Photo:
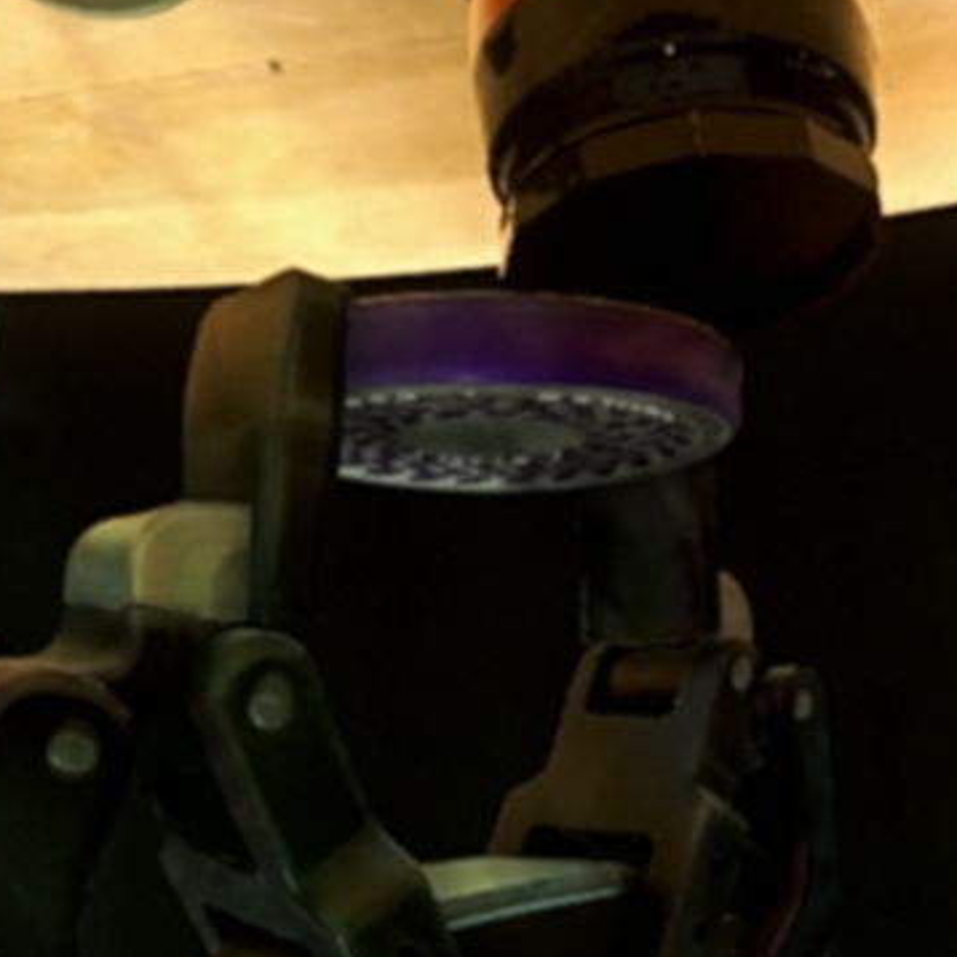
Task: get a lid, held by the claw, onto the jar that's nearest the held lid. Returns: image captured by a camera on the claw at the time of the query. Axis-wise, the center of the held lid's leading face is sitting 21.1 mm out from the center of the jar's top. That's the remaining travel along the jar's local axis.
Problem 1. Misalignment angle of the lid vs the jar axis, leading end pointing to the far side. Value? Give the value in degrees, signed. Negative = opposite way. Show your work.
If it were straight, the lid would be seen about 69° from end-on
It's seen about 74° from end-on
Its back end leans 74 - 69 = 5° to the far side, so its leading end points to the near side
=> -5
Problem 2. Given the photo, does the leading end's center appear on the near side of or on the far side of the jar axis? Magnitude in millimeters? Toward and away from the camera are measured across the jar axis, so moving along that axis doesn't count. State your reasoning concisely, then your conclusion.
Leading end at [489, 383], jar at [697, 265]
Gap along the axis ≈ 21.1 mm
Pushed straight on, it lands at [492, 248]
Its miss has a component of 29.1 px to the near side
Scale that way ≈ 3.21 px/mm
Offset = 29.1 / 3.21 = 9.1 mm
=> 9.1 mm to the near side
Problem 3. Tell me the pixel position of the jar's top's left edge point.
[499, 276]
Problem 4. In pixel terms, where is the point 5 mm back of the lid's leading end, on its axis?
[489, 418]
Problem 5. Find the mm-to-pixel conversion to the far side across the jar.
3.1
